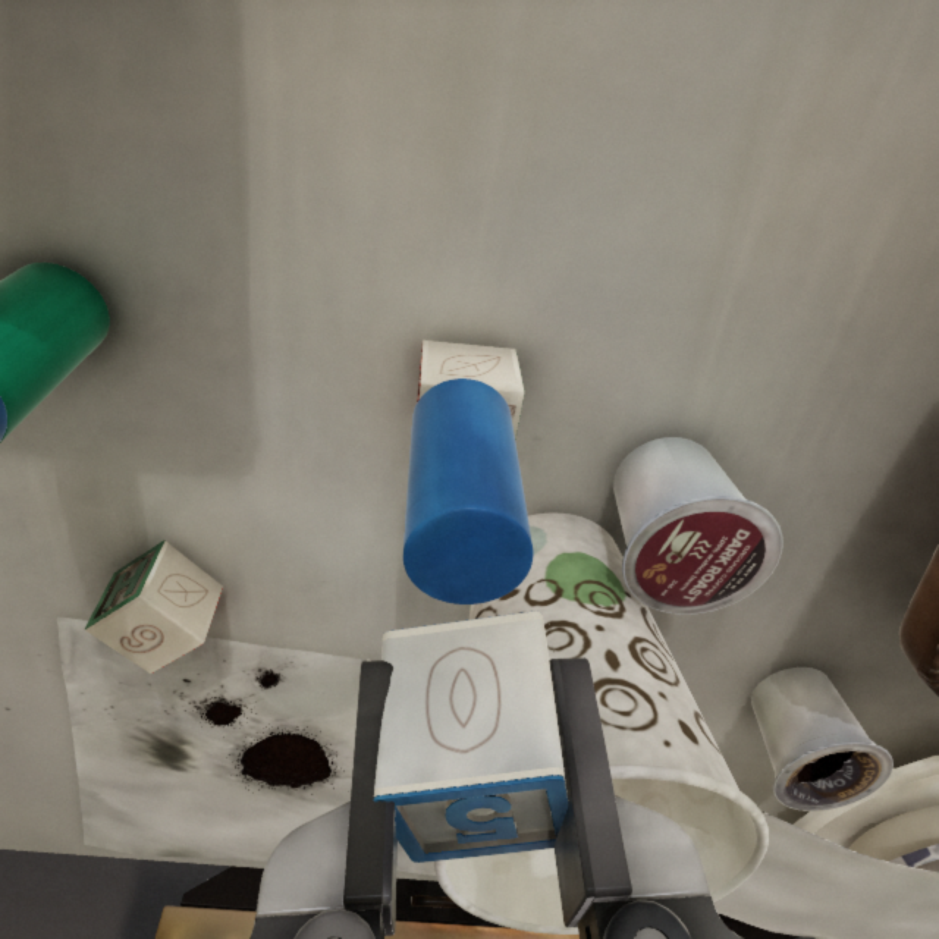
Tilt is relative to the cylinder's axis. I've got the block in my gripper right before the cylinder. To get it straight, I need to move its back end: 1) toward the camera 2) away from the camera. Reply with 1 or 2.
1
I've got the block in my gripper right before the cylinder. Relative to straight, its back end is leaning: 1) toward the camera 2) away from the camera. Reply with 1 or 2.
2
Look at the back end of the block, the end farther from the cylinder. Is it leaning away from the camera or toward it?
Away
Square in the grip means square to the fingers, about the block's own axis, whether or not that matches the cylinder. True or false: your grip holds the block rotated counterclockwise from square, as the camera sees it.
True
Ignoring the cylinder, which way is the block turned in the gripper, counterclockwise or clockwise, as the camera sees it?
It's turned counterclockwise in the gripper.
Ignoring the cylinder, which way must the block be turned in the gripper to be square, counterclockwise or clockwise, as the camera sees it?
It must be turned clockwise in the gripper.
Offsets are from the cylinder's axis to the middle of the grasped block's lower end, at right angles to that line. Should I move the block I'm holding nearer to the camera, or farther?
I should move it nearer.
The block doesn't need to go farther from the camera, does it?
No, it doesn't.
